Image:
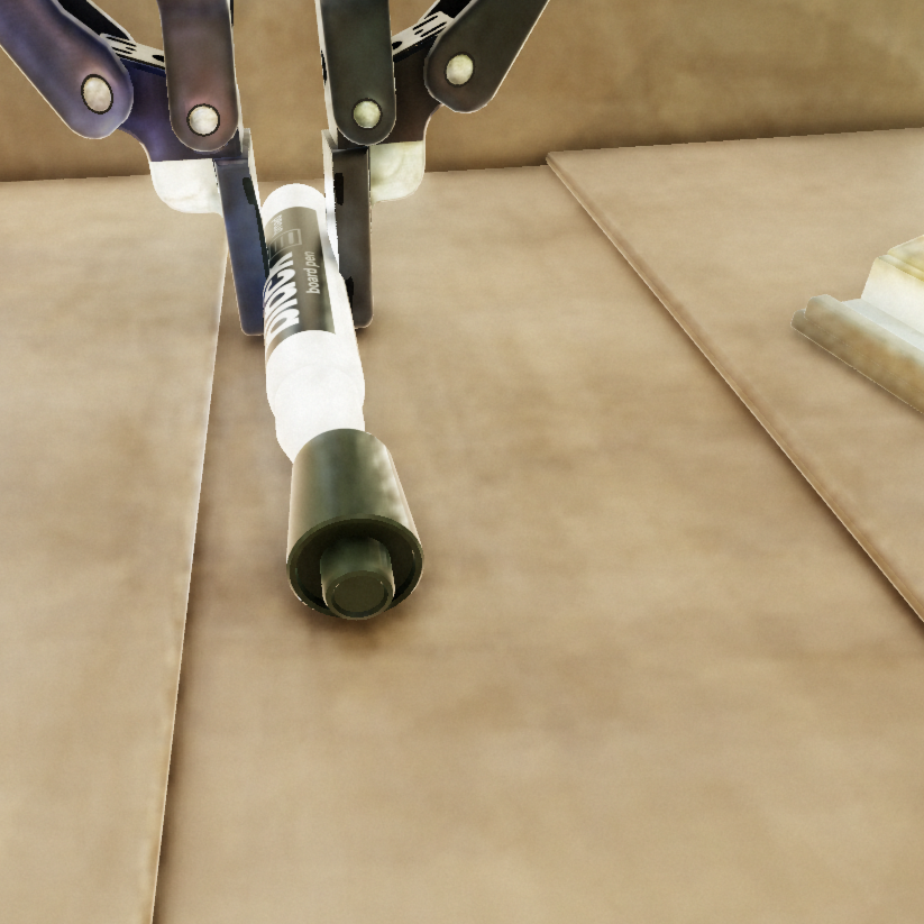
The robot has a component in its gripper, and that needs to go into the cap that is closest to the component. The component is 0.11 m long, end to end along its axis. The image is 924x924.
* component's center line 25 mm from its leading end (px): [315, 384]
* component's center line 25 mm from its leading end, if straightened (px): [316, 383]

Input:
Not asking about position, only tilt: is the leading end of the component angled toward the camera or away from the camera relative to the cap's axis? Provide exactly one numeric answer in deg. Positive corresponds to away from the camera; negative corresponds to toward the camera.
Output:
0
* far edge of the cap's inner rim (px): [347, 508]
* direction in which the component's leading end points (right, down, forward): [0.11, 0.62, -0.78]
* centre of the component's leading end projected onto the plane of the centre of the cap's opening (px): [325, 473]
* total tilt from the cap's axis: 1°
